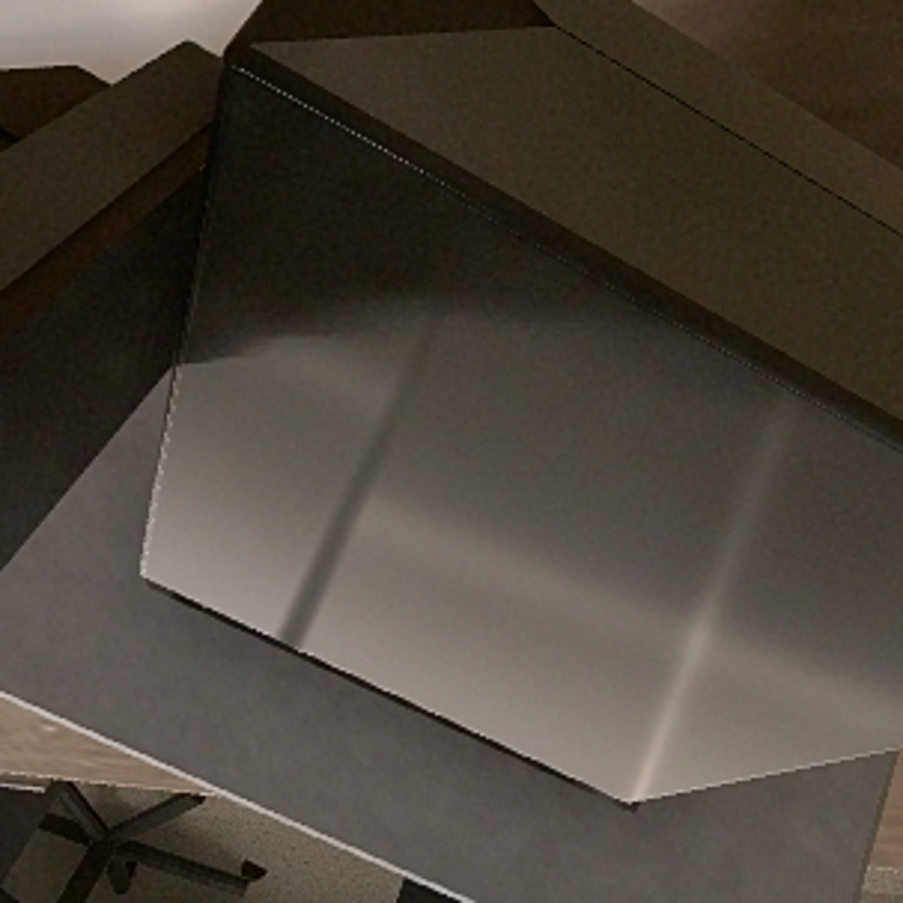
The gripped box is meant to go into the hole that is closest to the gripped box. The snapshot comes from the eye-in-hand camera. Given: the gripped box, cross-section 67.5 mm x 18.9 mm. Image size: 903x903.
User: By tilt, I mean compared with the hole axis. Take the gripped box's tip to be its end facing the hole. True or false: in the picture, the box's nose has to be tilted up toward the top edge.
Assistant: True
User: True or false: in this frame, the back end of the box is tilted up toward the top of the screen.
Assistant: True
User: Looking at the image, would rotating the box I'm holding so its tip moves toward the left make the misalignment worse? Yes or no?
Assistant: Yes
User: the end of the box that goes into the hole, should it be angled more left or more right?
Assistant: right
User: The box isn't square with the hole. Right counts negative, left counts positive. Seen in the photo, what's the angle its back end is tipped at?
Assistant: -6°
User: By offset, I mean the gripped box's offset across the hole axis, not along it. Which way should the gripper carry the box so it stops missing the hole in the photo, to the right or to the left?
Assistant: It should carry it to the right.
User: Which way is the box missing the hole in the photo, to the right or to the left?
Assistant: It's missing it to the left.
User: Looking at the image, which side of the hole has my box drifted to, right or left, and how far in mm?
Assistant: Left, 2.4 mm
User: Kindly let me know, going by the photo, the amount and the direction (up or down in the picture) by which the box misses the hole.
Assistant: Down, 1.1 mm
